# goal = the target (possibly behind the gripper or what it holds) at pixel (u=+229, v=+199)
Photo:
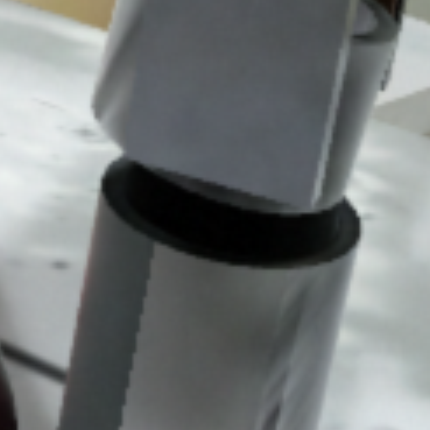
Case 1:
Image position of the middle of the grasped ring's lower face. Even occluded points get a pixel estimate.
[219, 147]

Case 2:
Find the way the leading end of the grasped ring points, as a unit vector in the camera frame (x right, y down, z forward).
[-0.26, 0.93, 0.27]

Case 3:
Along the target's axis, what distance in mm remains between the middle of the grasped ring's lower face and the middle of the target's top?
4.6 mm

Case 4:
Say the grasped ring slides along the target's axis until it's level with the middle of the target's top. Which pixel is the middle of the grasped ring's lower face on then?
[212, 191]

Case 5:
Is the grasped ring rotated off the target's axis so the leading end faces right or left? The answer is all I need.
left

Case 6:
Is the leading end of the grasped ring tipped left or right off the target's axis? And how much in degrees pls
left, 8.2°

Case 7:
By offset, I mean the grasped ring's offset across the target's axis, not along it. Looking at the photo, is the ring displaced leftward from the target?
Yes

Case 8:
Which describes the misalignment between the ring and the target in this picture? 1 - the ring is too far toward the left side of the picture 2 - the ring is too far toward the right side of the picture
1

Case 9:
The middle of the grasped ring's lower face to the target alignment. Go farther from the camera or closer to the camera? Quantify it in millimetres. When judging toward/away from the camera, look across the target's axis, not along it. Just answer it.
closer, 0.9 mm

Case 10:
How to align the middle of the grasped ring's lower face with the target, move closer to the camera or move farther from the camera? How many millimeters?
closer, 0.9 mm
